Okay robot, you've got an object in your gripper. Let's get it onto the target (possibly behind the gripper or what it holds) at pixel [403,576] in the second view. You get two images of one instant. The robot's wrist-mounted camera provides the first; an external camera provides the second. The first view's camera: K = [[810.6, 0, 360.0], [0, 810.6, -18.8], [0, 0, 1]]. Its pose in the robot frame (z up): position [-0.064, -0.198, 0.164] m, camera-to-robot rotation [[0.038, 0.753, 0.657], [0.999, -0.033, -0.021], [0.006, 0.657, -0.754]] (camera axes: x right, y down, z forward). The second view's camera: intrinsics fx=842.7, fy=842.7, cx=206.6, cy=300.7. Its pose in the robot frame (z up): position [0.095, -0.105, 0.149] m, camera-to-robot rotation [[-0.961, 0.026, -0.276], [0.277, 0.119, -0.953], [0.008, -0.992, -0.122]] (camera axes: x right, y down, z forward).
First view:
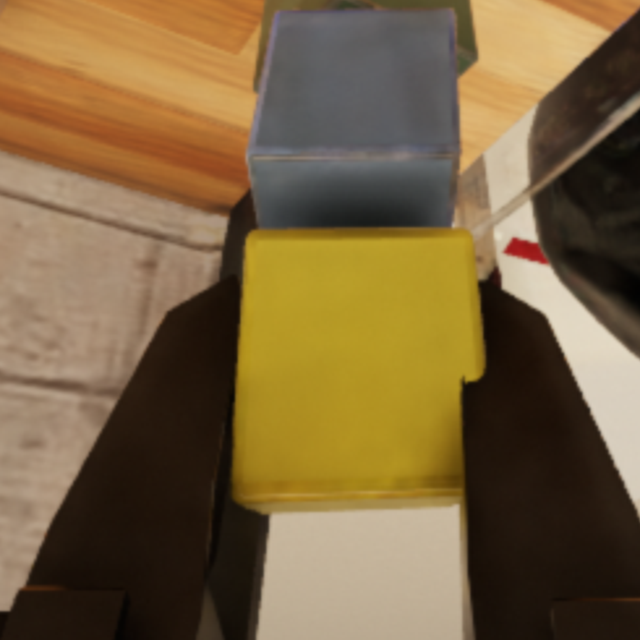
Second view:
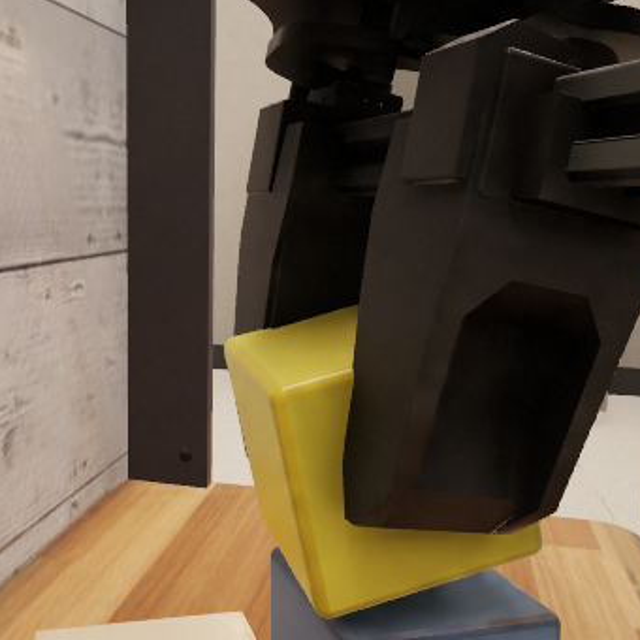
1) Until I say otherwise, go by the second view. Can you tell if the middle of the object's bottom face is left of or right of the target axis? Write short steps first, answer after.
Leading end at (390, 537), target at (403, 576)
Gap along the axis ≈ 5.6 mm
Pushed straight on, it lands at (389, 577)
Its miss has a component of 14.5 px left
Scale that way ≈ 7.54 px/mm
Offset = 14.5 / 7.54 = 1.9 mm
Final answer: Left

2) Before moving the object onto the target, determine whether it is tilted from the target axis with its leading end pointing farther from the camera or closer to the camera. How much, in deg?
Farther, 8 degrees

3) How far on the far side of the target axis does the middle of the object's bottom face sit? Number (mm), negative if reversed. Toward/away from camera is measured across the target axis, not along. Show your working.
The second view: leading end at (390, 537), target at (403, 576)
The first view: leading end at (353, 259), target at (355, 216)
Let g be the gap along the axis, d the offset away from the second view's camera, and s the offset to the right in the second view
s ≈ -1.9 mm
In the second view it looks 4.8 mm out along the axis: 0.91 g + 0.41 d = 4.8
In the first view it looks -0.2 mm across the axis (right is positive): -0.89 d + 0.46 s = -0.2
Solving: g = 5.6 mm, d = -0.8 mm
Final answer: -0.8

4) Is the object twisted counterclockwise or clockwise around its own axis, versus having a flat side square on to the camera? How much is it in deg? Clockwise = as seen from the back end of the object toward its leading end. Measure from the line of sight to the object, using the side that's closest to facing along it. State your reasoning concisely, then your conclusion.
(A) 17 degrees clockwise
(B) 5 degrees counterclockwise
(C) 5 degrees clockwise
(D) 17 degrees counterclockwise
Across its leading end, its midline runs from (287, 568) to (490, 507)
Square to the camera, that would run from (283, 552) to (501, 522)
So it's rolled about 17° counterclockwise
Final answer: D

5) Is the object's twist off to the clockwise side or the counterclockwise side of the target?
clockwise

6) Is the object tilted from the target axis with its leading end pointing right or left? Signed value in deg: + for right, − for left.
+11

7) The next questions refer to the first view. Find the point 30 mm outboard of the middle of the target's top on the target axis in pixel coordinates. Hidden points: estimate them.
(355, 441)

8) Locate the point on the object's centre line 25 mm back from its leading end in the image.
(358, 464)

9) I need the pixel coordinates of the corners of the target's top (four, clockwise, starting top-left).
(243, 155), (463, 152), (450, 267), (262, 269)

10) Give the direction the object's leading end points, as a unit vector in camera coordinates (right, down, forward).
[-0.03, -0.82, 0.58]

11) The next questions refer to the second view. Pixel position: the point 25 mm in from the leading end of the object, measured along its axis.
(357, 364)

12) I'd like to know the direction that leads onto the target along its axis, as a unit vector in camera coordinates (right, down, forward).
[-0.01, 0.99, 0.12]

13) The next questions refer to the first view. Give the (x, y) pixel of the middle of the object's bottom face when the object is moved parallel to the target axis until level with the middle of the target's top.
(353, 223)

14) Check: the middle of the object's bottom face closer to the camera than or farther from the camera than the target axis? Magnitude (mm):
Farther, 2.0 mm

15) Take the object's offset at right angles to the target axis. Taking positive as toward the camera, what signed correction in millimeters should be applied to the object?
+2.0 mm
